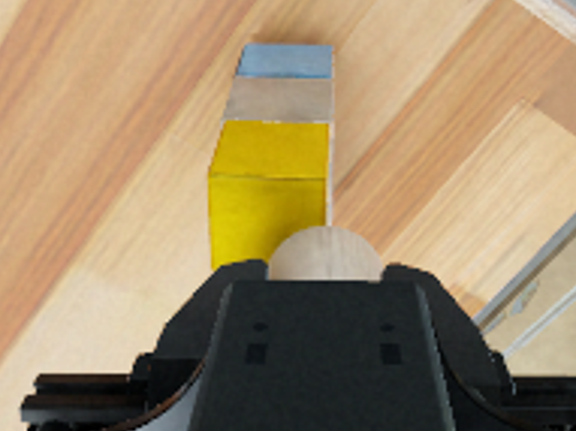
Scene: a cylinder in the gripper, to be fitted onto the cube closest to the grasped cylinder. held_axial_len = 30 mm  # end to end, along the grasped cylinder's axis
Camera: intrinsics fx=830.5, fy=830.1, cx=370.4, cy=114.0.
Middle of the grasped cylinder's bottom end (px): (325, 280)
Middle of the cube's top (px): (266, 227)
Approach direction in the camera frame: [-0.02, -0.43, 0.90]
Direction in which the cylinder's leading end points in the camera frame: [-0.05, -0.25, 0.97]
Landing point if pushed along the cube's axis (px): (326, 265)

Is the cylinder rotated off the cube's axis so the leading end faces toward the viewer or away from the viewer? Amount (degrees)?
11° away

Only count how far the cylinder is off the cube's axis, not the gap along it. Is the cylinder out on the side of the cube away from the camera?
Yes

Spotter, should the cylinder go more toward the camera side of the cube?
Yes
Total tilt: 11°
